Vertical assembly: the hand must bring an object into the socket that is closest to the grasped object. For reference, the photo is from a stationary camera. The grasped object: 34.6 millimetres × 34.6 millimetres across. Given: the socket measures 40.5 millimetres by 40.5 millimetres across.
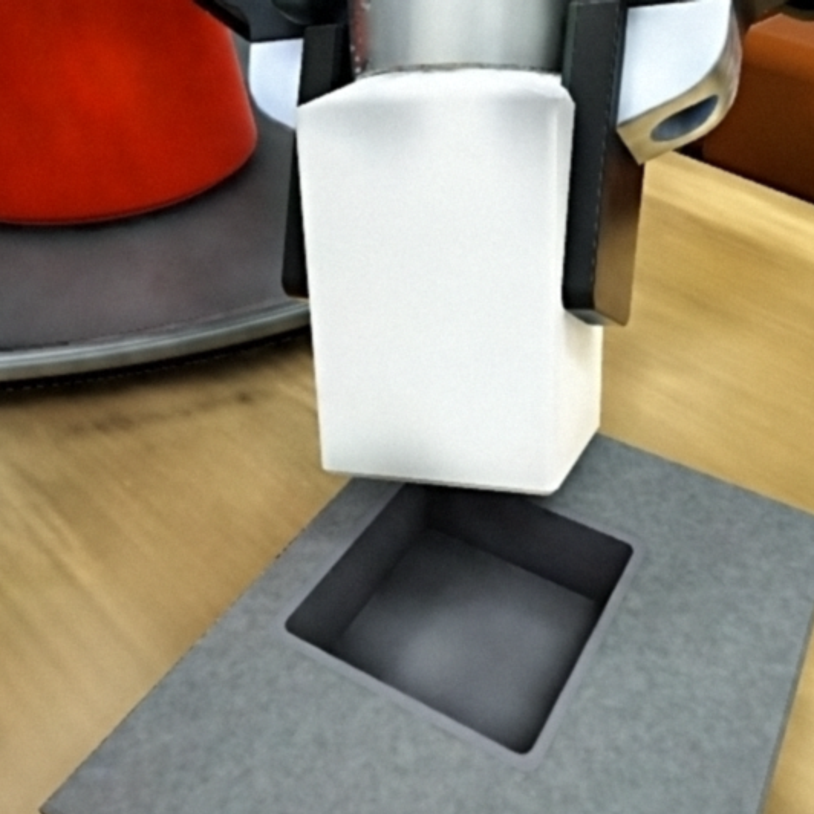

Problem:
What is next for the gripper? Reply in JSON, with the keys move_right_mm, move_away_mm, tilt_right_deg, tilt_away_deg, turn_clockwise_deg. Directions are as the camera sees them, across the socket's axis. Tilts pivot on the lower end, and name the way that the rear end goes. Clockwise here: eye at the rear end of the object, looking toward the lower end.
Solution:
{"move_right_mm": -0.1, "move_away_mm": -15.4, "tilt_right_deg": 3, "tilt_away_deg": -27, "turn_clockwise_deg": 11}
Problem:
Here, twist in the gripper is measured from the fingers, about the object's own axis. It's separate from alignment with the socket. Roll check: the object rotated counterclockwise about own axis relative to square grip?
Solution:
Yes
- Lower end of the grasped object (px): (472, 450)
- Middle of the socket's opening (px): (468, 584)
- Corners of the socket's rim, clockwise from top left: (426, 458), (636, 546), (527, 758), (279, 627)
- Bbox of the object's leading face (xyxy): [319, 415, 600, 499]
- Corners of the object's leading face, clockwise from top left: (319, 475), (413, 415), (600, 428), (555, 499)
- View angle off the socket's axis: 36°
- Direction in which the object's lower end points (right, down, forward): [0.00, 0.96, 0.29]
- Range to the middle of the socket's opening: 12.4 cm
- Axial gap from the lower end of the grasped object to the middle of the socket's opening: 14 mm
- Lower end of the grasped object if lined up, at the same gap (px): (470, 525)
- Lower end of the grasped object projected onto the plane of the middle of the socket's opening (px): (471, 510)
